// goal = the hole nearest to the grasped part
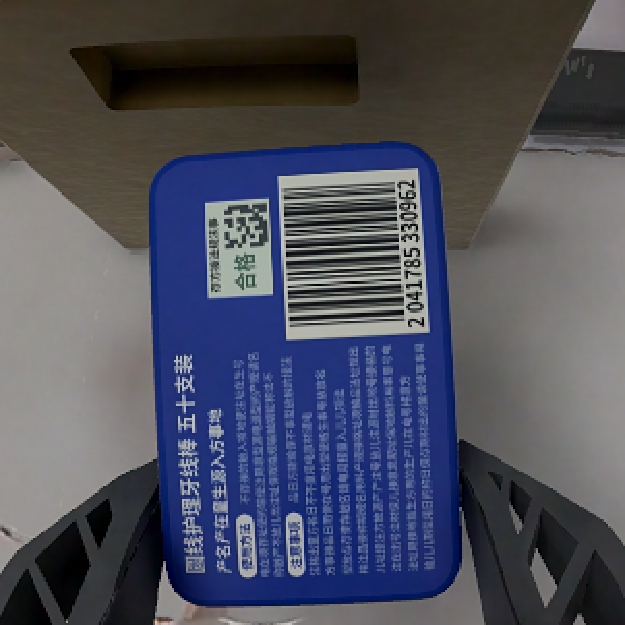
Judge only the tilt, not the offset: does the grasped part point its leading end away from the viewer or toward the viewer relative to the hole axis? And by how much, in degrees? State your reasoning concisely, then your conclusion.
If it were straight, the grasped part would be seen about 70° from end-on
It's seen about 74° from end-on
Its back end leans 74 - 70 = 4° away from the viewer, so its leading end points toward the viewer
So: toward, 4°
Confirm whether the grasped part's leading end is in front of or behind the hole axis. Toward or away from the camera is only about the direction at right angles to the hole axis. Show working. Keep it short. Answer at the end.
Leading end at [295, 164], hole at [220, 75]
Gap along the axis ≈ 17.4 mm
Pushed straight in, it lands at [297, 88]
Its miss has a component of 10.2 px away from the viewer
Scale that way ≈ 2.05 px/mm
Offset = 10.2 / 2.05 = 5.0 mm
So: behind
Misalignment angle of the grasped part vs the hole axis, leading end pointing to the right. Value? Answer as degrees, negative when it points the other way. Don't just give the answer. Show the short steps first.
Leading end at [295, 164]
50 mm back along its center line: [308, 408]
If it were straight, that would be at [290, 408]
The difference has a component of 19.4 px to the right
At about 5.05 px/mm, that's 19.4 / 5.05 = 3.8 mm
Its back end leans asin(3.8 / 50) = 4° that way, so its leading end points to the left
So: -4
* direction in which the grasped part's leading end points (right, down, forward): [-0.05, -1.00, 0.07]
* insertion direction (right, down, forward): [0.02, -0.99, 0.14]
